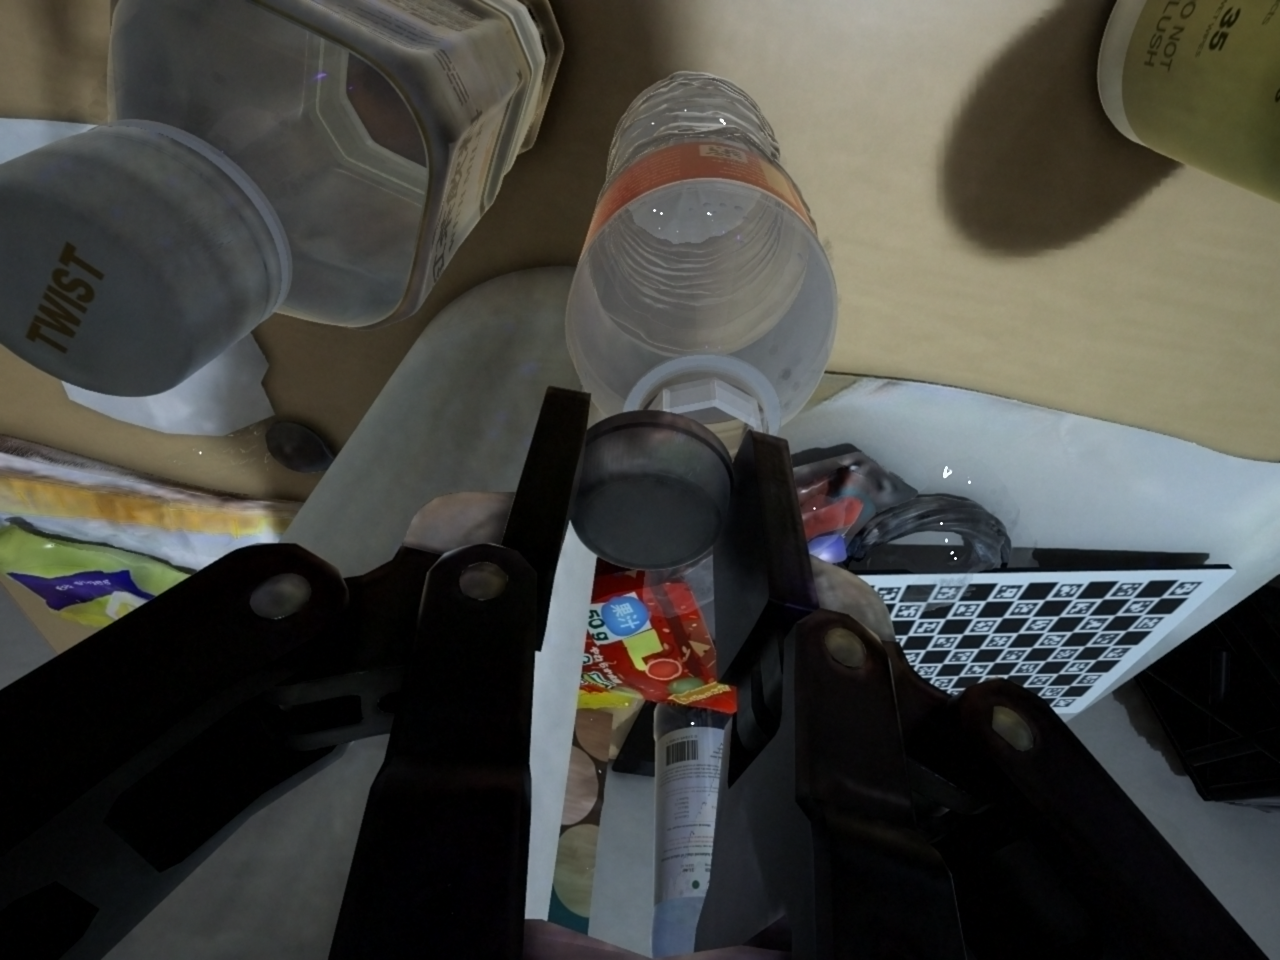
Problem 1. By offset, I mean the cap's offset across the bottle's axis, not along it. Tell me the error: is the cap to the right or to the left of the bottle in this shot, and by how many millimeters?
To the left, 9.4 millimeters
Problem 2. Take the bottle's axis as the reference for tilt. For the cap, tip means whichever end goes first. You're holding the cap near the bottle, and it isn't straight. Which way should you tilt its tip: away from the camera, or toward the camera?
away
